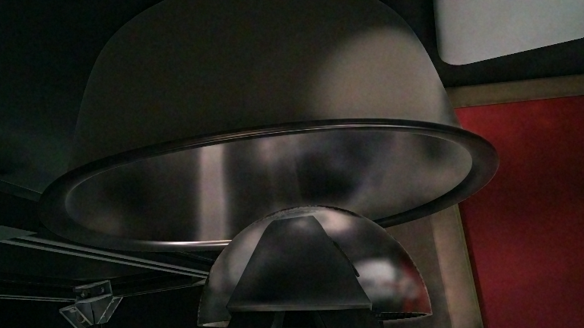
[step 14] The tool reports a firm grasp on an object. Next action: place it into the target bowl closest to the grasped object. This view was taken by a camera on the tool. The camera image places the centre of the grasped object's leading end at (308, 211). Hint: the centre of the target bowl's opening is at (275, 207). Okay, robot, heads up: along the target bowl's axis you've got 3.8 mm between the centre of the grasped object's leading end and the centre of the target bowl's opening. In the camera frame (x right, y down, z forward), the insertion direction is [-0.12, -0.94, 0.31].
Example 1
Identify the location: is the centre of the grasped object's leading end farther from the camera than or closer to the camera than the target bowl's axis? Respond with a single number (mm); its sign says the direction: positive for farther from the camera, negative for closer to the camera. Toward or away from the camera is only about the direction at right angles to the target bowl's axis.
-5.3

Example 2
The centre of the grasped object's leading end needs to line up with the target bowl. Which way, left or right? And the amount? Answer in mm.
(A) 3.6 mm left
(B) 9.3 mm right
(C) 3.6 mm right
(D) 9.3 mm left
D

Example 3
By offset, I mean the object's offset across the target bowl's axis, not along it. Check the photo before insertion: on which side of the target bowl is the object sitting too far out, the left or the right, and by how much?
The right, 9.3 mm

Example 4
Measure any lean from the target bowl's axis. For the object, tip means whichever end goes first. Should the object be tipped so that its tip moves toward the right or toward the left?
Its tip should move toward the left.

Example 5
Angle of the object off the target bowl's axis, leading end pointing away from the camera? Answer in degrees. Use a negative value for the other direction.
0.5
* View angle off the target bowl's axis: 76.4 degrees
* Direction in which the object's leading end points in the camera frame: [-0.04, -0.95, 0.32]
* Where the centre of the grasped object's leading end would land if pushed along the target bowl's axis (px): (306, 198)
